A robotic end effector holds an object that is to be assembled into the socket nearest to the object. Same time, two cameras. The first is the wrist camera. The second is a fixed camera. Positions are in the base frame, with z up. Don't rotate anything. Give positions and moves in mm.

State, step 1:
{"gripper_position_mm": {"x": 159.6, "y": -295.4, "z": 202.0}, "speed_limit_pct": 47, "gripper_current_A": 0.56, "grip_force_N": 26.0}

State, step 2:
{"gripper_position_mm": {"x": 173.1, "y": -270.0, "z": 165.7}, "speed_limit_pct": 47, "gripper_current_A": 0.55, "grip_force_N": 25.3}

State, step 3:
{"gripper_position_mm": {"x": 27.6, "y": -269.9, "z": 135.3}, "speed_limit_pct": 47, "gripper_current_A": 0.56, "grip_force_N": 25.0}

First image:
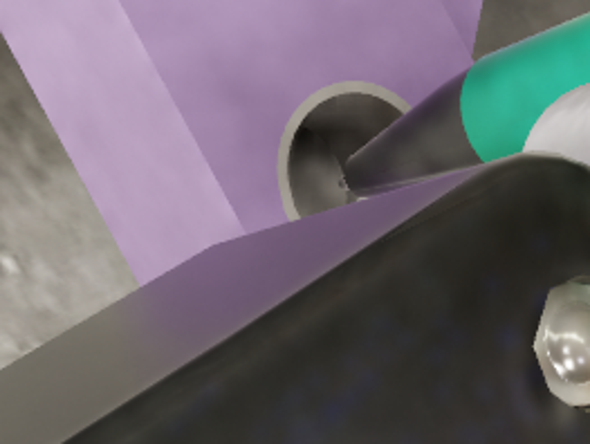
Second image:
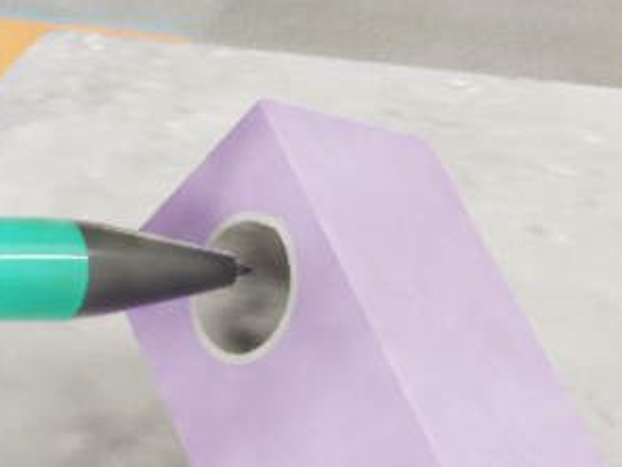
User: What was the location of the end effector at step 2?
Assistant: {"x": 173.1, "y": -270.0, "z": 165.7}
